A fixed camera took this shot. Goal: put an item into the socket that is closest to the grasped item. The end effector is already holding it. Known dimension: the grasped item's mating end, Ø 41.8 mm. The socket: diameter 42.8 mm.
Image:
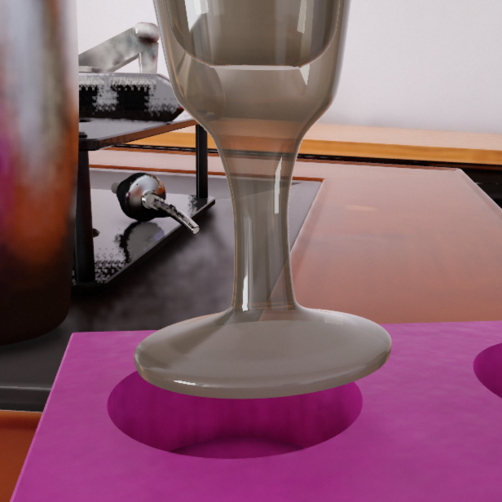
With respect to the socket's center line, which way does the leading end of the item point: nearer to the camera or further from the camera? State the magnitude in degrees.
4 degrees nearer
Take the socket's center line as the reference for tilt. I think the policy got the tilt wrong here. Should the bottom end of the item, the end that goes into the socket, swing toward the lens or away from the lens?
away
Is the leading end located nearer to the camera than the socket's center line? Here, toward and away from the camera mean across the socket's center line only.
Yes
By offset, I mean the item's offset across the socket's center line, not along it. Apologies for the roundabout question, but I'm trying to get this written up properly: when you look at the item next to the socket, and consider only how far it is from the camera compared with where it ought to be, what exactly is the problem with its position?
It's too close to the camera
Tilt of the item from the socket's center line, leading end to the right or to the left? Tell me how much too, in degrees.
4 degrees right
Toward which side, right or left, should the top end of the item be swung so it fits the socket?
right
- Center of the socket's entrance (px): [238, 395]
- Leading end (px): [265, 353]
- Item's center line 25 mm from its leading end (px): [257, 201]
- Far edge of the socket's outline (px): [240, 349]
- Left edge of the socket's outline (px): [109, 395]
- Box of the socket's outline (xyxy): [107, 349, 362, 458]
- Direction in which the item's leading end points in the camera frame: [0.02, 0.97, 0.26]
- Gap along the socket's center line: 8.7 mm
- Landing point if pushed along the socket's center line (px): [265, 401]
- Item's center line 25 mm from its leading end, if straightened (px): [268, 203]
